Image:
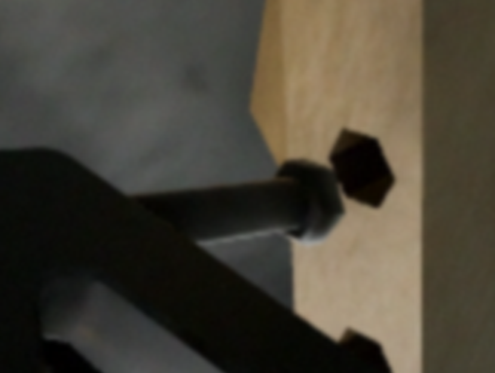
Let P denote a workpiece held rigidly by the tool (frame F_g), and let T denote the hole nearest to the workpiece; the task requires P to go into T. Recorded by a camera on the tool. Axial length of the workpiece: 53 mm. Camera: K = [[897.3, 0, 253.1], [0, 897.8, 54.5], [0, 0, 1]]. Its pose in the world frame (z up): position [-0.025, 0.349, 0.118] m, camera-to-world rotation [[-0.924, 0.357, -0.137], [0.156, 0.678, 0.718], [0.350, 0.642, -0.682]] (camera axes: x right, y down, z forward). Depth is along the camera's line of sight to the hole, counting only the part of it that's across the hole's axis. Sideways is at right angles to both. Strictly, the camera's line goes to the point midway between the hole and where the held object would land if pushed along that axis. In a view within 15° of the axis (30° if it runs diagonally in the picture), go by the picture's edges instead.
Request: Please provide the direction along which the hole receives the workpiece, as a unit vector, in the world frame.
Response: [-0.84, 0.42, -0.35]

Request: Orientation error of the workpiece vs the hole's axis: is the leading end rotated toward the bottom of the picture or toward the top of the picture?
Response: down

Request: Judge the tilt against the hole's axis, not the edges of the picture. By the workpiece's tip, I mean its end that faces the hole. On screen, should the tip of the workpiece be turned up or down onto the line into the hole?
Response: up

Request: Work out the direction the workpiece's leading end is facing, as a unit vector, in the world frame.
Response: [-0.77, 0.61, -0.19]

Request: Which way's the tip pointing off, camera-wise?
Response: Away from the camera.

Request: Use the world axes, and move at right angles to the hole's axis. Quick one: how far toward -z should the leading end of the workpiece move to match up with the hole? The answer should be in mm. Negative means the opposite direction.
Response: 2

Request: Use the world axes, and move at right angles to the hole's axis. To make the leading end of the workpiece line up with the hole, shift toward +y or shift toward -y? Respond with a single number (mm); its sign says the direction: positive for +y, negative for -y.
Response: 2

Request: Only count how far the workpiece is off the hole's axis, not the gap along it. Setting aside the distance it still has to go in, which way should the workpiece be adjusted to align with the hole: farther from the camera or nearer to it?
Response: Farther

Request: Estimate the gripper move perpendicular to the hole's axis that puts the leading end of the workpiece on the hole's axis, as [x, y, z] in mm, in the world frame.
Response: [2.1, 2.2, -2.3]

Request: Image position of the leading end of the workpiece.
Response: (317, 199)

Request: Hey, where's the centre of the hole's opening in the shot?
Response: (360, 168)

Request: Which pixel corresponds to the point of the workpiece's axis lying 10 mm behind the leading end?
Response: (250, 208)

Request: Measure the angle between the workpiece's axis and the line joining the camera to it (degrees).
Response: 43.9

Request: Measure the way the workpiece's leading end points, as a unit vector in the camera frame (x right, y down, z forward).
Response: [0.74, 0.02, 0.68]

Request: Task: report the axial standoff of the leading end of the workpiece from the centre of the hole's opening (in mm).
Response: 12

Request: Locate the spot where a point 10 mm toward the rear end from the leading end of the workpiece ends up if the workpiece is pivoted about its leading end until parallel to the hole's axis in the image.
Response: (251, 232)

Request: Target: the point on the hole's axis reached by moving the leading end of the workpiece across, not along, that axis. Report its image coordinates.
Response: (294, 201)

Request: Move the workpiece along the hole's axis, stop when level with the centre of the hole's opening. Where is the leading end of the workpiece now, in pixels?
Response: (383, 165)

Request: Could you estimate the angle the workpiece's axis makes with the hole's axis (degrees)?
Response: 14.8
